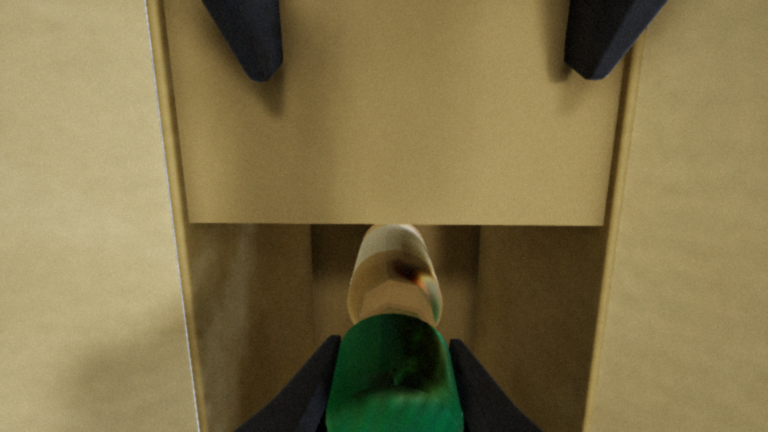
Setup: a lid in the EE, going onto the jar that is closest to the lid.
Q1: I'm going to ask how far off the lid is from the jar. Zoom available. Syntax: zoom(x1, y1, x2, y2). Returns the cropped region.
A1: zoom(250, 182, 500, 432)
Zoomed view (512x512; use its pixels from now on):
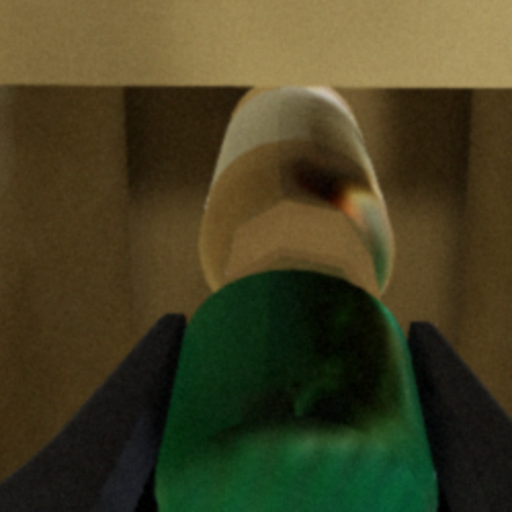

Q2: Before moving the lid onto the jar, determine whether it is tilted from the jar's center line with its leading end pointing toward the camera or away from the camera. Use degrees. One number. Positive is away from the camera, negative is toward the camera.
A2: -8.0

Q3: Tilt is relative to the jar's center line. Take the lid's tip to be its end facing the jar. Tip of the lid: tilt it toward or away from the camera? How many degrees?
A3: Away, 8.0°

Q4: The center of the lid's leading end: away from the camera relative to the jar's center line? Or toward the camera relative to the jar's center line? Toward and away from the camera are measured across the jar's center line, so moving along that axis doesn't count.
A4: Toward

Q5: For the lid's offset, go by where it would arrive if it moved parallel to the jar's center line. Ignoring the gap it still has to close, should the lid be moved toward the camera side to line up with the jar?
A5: No

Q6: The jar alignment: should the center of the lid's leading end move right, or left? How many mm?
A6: 0 mm

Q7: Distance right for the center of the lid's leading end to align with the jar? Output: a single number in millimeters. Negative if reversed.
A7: 0

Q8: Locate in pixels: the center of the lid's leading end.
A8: (294, 364)

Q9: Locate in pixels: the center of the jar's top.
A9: (297, 326)

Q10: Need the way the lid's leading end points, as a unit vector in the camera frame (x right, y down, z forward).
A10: [0.04, -0.35, 0.94]

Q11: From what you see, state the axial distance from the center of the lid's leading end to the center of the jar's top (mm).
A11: 12 mm

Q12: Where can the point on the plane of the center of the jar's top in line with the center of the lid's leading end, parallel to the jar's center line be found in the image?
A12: (295, 316)

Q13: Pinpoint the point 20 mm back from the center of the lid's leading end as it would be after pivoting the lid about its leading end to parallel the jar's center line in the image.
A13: (293, 470)
